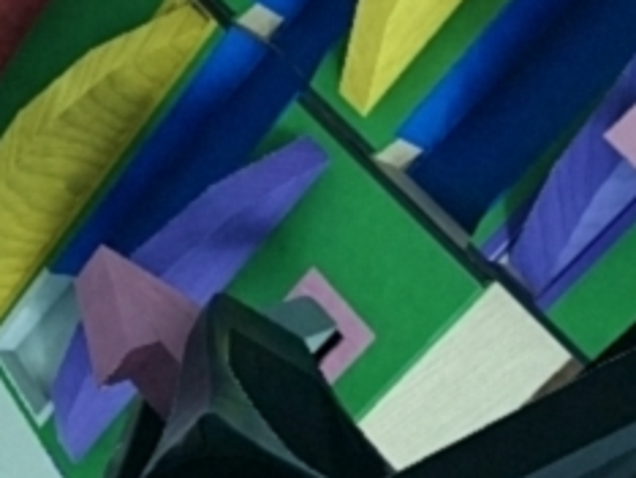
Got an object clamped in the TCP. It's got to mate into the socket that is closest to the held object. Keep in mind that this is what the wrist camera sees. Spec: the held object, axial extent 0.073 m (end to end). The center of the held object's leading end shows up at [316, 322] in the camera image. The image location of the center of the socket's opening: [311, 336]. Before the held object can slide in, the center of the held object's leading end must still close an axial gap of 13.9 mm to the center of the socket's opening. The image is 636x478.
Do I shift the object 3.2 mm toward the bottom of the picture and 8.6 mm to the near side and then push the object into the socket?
No. That move goes the wrong way. Tilt the object's tail end 11 deg toward the top of the picture and 5 deg to the far side, pivoting on its leading end. Shift the object 3.2 mm toward the bottom of the picture and 8.6 mm to the far side. Then slide it straight in.
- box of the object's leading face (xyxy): [291, 296, 340, 349]
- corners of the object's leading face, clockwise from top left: [314, 296], [340, 323], [317, 349], [291, 322]
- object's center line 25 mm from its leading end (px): [265, 340]
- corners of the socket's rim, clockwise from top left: [312, 299], [344, 336], [311, 372], [280, 335]
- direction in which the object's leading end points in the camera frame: [0.51, -0.11, 0.86]
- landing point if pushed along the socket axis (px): [344, 325]
